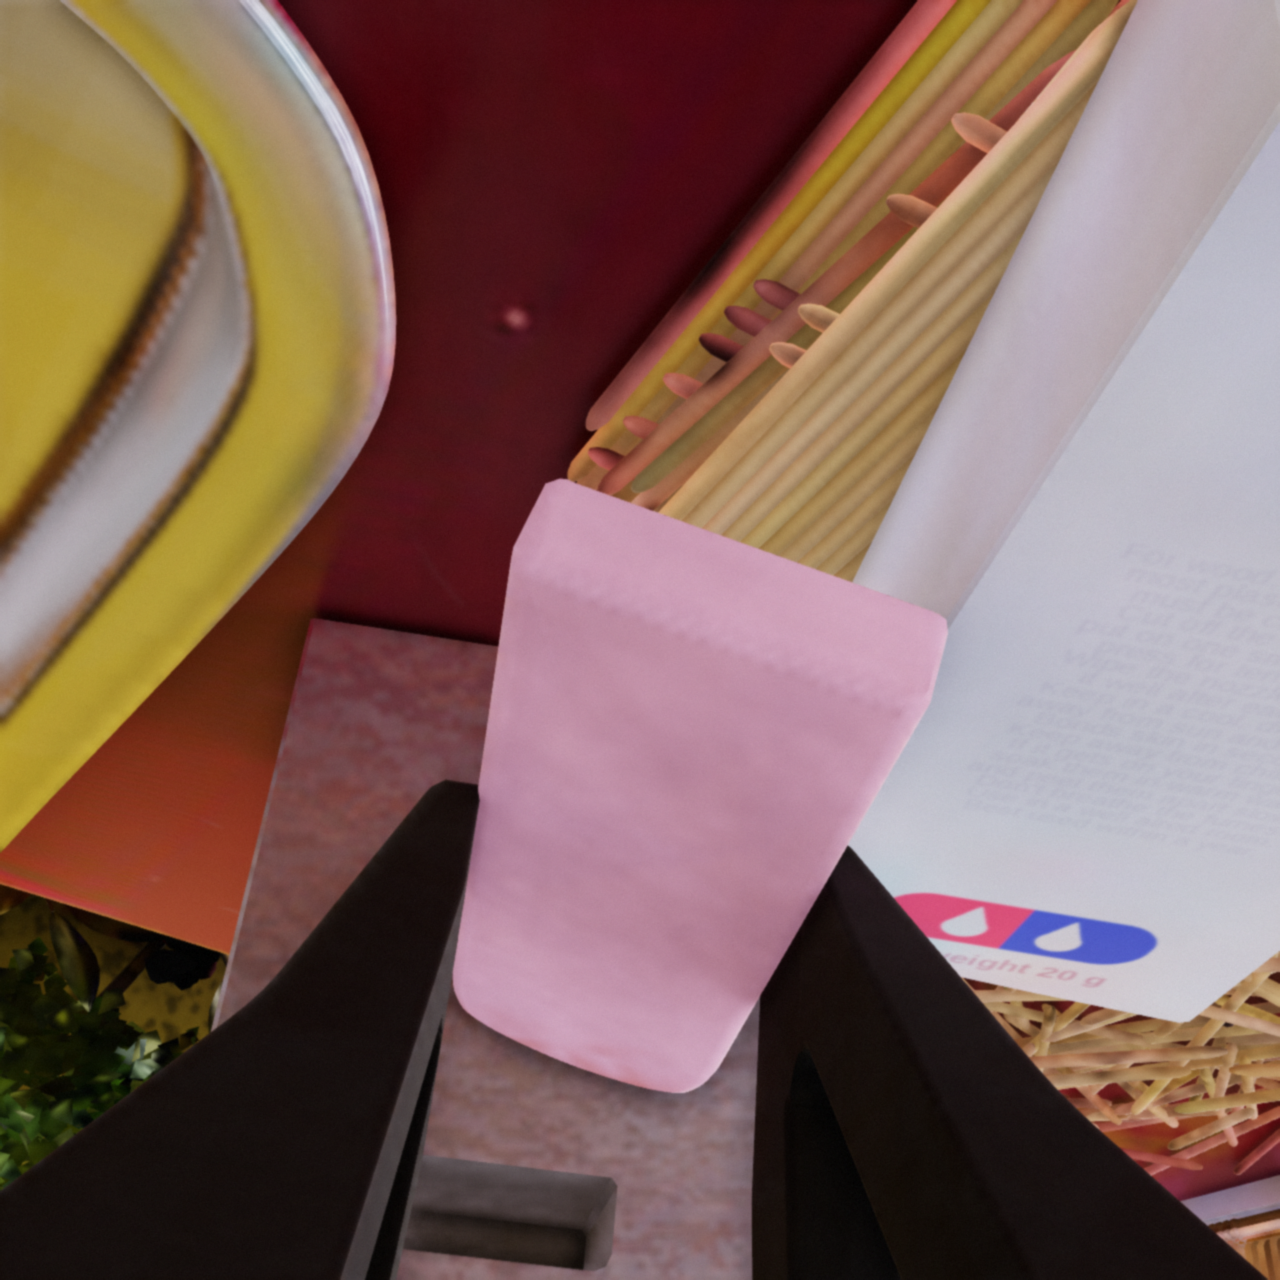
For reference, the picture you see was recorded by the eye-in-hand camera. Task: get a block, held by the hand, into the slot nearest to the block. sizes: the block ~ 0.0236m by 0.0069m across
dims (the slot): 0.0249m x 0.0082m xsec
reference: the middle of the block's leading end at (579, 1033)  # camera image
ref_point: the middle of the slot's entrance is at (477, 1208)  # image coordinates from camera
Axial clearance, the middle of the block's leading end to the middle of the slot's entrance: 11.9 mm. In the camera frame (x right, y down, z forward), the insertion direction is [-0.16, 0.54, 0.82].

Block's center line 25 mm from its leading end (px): (620, 914)
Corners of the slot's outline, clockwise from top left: (347, 1145), (618, 1178), (610, 1273), (329, 1240)
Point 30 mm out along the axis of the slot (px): (508, 1112)
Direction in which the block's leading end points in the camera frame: [-0.16, 0.57, 0.81]
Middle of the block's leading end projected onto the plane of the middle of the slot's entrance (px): (563, 1075)

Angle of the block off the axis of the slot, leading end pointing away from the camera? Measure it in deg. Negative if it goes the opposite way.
-2

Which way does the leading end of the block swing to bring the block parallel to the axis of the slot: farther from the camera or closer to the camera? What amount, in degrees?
2° farther

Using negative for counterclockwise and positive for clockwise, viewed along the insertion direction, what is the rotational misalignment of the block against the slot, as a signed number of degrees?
+14°

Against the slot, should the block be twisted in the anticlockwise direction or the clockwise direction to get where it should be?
anticlockwise

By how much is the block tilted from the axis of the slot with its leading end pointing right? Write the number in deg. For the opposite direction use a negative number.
1

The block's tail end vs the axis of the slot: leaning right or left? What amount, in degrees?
1° left

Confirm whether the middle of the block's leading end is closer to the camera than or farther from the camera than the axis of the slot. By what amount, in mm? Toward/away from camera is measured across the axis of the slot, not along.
14.2 mm farther

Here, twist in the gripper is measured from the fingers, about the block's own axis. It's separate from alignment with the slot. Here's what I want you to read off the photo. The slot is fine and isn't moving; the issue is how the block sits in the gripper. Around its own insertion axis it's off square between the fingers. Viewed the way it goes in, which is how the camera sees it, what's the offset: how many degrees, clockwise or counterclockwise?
14 degrees clockwise

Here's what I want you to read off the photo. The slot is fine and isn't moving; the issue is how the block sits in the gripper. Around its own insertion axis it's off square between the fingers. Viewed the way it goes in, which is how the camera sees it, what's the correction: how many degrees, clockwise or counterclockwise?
14 degrees counterclockwise
